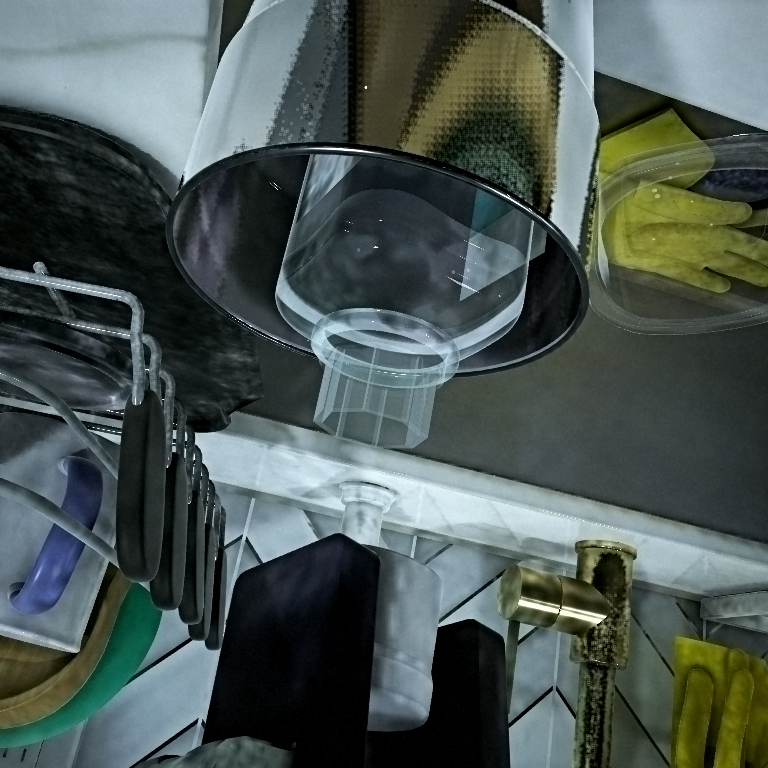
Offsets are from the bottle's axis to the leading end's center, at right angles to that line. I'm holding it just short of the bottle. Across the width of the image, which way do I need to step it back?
To the left.
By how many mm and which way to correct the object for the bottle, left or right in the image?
3.3 mm left
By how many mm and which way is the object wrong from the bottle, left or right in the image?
3.3 mm right
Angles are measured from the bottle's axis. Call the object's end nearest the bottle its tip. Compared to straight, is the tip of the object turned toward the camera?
No
